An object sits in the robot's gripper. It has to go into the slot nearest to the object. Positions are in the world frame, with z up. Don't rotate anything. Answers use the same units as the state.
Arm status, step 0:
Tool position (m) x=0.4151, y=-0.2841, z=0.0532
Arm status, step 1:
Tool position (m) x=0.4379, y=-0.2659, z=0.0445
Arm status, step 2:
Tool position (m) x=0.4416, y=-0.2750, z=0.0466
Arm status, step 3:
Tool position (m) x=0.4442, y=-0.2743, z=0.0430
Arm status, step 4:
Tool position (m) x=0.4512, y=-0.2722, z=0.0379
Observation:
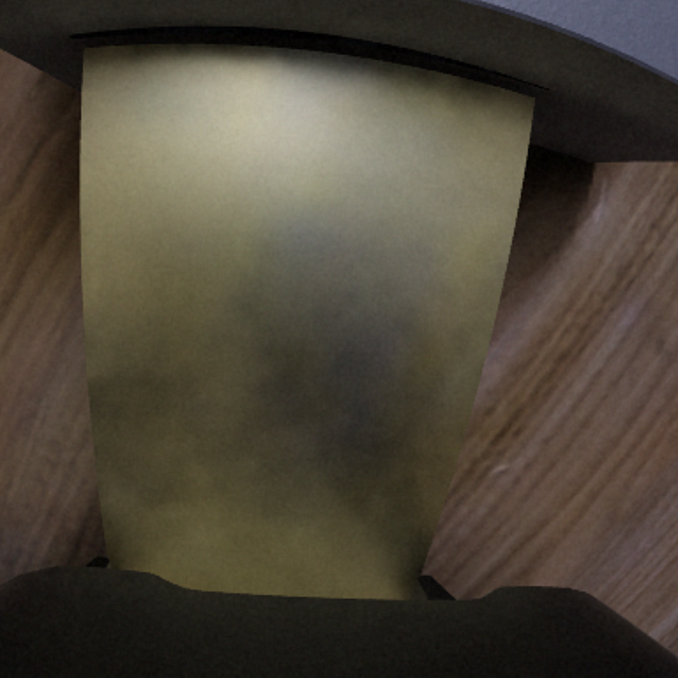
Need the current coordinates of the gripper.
x=0.4512, y=-0.2722, z=0.0379

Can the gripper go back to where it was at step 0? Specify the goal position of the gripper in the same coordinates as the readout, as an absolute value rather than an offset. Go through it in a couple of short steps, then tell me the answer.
Now at x=0.4512, y=-0.2722, z=0.0379
Move by x=-0.0361, y=-0.0119, z=0.0153
x: 0.4512 - 0.0361 = 0.4151
y: -0.2722 - 0.0119 = -0.2841
z: 0.0379 + 0.0153 = 0.0532
Final answer: x=0.4151, y=-0.2841, z=0.0532

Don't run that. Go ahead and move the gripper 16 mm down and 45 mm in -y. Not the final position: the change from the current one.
x=0.0000, y=-0.0450, z=-0.0160
